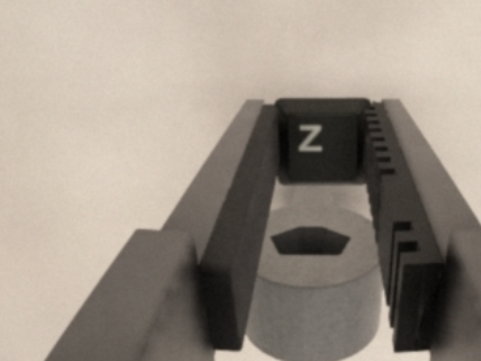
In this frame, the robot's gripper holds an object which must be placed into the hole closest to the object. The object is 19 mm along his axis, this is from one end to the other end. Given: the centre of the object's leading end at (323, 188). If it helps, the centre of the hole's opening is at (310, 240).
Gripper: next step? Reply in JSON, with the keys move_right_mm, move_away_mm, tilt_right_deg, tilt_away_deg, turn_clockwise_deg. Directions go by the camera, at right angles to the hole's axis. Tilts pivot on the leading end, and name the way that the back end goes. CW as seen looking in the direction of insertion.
{"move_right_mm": -2.8, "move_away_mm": 10.0, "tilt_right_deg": 1, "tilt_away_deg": 0, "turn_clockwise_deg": 0}
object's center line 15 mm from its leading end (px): (322, 117)
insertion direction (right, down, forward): [-0.01, 0.96, 0.29]
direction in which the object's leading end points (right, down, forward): [0.01, 0.96, 0.29]
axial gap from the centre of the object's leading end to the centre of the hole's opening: 18.9 mm
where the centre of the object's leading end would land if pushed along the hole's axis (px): (322, 265)
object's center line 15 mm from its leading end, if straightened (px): (323, 117)
